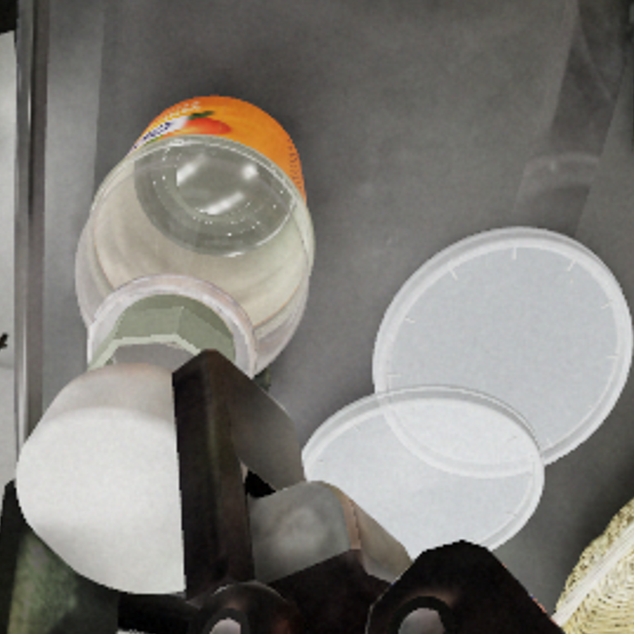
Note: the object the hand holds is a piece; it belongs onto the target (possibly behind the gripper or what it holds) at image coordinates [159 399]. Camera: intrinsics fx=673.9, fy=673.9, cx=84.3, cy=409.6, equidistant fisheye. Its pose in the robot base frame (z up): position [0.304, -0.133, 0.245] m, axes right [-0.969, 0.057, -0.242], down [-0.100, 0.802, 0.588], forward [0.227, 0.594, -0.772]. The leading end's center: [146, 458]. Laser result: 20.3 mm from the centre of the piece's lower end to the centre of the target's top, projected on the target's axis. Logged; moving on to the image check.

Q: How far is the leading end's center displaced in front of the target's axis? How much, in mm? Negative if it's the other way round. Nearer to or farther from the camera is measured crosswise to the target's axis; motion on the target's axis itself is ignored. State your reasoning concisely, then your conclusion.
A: Leading end at [146, 458], target at [159, 399]
Gap along the axis ≈ 20.3 mm
Pushed straight on, it lands at [165, 386]
Its miss has a component of 14.3 px toward the viewer
Scale that way ≈ 4.41 px/mm
Offset = 14.3 / 4.41 = 3.2 mm
Final answer: +3.2
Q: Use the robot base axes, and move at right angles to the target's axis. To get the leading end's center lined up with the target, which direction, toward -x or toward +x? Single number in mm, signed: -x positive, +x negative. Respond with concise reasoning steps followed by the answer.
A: Move to the right ≈ -0.6 mm, along [-0.98, 0.20, 0.00]
Move away from the viewer ≈ 3.2 mm, along [0.20, 0.98, 0.00]
x: -0.6 × -0.98 + 3.2 × 0.2 = 1.2 mm
Final answer: -1.2
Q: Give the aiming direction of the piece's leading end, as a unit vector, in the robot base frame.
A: [-0.10, 0.09, -0.99]
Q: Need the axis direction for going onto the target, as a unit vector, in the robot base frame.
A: [0.00, 0.00, -1.00]
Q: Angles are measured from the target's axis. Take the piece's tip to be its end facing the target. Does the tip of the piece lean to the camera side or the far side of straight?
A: It leans to the far side, by 4°.
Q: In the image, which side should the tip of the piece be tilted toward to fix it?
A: Left
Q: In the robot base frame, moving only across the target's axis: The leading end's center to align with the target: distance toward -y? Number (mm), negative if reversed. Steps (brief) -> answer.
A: Move to the right ≈ -0.6 mm, along [-0.98, 0.20, 0.00]
Move away from the viewer ≈ 3.2 mm, along [0.20, 0.98, 0.00]
y: -0.6 × 0.2 + 3.2 × 0.98 = 3.0 mm
Final answer: -3.0
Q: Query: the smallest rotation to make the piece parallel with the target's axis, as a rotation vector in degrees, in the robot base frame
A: [-5, -5, 0]
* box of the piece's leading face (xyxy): [45, 361, 254, 541]
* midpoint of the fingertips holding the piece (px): [141, 443]
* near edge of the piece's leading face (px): [172, 367]
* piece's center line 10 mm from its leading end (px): [128, 496]
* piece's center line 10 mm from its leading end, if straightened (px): [134, 502]
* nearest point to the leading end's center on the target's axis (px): [139, 472]
